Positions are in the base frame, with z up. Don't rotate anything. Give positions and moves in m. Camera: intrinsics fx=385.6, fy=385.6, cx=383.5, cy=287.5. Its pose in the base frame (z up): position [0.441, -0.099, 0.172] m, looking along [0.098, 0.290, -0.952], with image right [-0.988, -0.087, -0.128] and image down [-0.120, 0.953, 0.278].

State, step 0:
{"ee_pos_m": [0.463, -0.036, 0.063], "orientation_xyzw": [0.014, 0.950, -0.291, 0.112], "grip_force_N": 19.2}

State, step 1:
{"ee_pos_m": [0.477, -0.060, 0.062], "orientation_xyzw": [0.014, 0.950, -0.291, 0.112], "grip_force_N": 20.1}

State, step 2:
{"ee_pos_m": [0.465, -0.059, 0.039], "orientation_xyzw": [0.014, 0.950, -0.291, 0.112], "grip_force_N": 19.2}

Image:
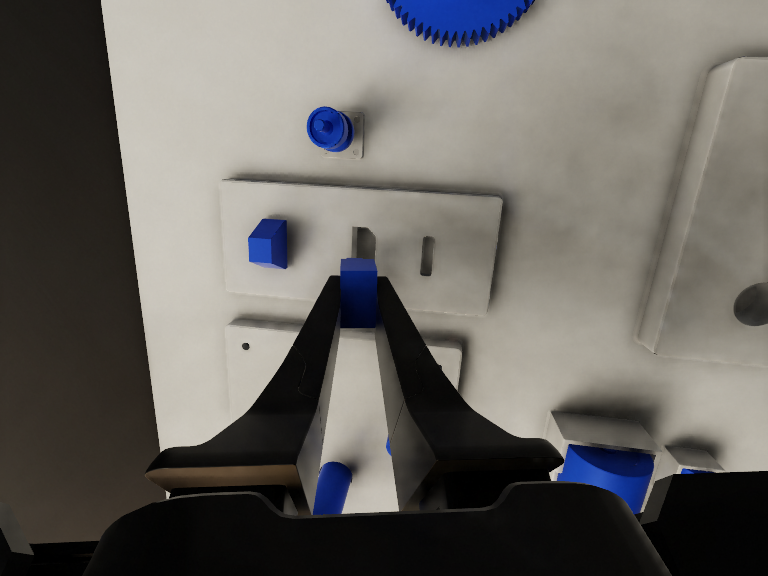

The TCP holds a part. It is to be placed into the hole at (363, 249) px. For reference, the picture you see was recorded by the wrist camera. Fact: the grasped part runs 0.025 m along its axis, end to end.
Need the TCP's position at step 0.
[0.463, -0.036, 0.063]
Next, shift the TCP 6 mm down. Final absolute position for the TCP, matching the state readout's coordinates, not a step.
[0.465, -0.059, 0.033]
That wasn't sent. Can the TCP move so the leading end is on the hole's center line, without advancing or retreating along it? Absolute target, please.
[0.465, -0.069, 0.039]
